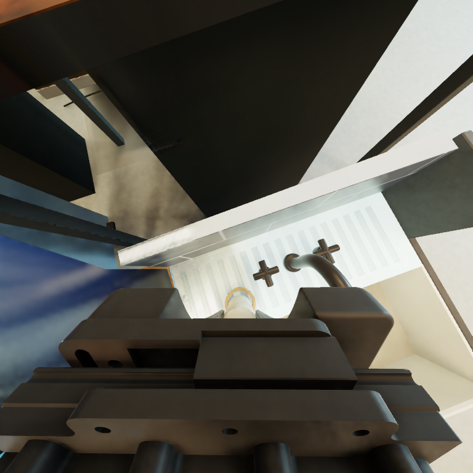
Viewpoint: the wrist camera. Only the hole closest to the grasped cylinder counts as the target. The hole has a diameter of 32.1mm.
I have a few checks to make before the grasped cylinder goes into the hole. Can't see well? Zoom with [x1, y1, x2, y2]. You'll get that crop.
[190, 270, 290, 370]
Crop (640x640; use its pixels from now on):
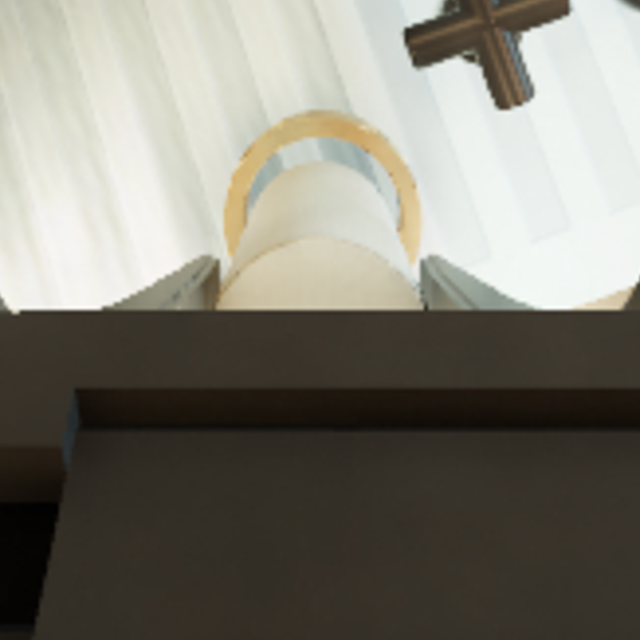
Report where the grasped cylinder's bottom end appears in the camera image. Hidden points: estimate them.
(320, 237)
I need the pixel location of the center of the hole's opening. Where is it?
(322, 220)
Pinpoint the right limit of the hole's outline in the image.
(403, 221)
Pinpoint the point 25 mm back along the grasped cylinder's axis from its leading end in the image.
(320, 262)
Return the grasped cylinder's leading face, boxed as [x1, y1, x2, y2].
[247, 160, 393, 317]
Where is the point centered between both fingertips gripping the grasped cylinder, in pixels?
(310, 280)
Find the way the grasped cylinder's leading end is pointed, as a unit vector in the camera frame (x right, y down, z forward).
[0.02, 0.24, 0.97]
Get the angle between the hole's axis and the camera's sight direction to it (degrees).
11
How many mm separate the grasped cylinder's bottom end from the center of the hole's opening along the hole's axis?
Can't tell exactly when looking along the axis: probably 0 to 17 mm. A look from the side would help.
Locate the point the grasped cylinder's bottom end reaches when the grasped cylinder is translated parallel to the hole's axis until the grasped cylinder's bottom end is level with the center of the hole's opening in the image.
(320, 236)
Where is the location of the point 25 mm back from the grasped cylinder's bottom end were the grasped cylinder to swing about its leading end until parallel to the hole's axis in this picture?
(318, 269)
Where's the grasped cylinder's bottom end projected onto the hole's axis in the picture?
(322, 222)
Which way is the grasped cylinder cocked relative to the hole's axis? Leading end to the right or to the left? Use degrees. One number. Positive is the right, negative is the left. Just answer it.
-1
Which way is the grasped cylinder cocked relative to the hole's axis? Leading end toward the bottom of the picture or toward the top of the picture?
Down
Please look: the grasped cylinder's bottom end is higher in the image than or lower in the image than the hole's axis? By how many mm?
2.9 mm lower
